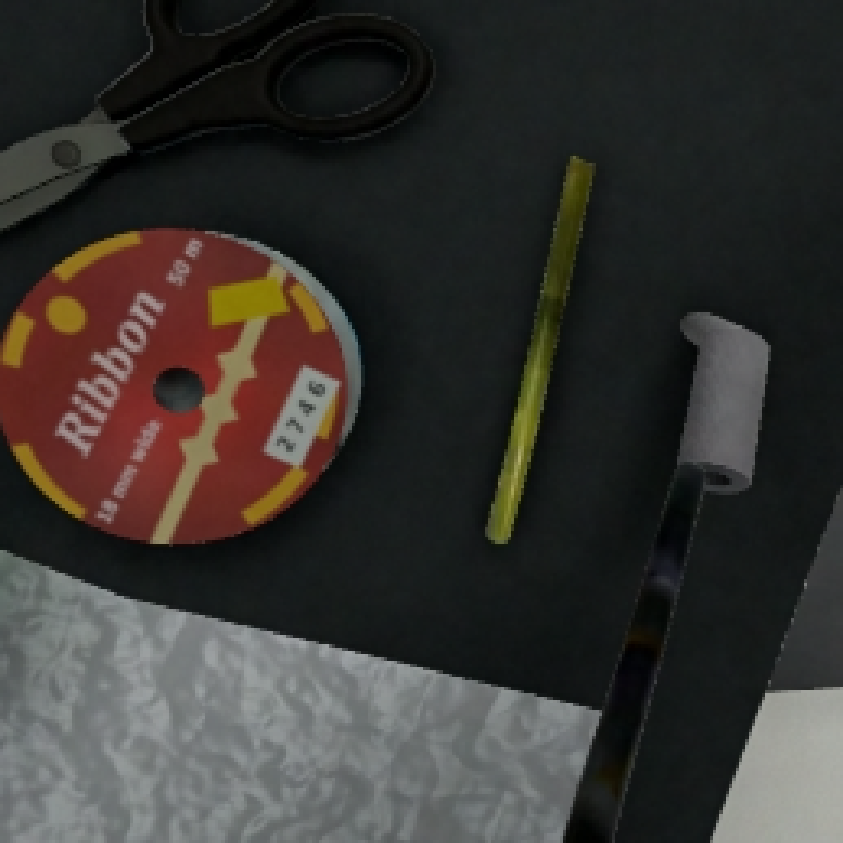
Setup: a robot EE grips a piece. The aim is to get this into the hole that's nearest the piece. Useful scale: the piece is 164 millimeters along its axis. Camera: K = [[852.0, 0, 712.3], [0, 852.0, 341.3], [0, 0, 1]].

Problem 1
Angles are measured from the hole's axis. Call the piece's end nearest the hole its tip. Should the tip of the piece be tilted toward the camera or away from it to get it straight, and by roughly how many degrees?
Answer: Toward the camera, 23°
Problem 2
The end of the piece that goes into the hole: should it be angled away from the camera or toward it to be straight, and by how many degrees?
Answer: Toward the camera, 23°
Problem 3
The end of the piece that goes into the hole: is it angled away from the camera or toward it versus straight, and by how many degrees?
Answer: Away from the camera, 23°
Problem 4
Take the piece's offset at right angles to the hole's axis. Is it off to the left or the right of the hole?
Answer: left
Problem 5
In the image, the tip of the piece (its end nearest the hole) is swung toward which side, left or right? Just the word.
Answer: right
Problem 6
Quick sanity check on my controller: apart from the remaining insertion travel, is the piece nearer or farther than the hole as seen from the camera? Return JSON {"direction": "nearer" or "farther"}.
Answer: {"direction": "nearer"}
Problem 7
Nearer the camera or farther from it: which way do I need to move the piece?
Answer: Farther from it.
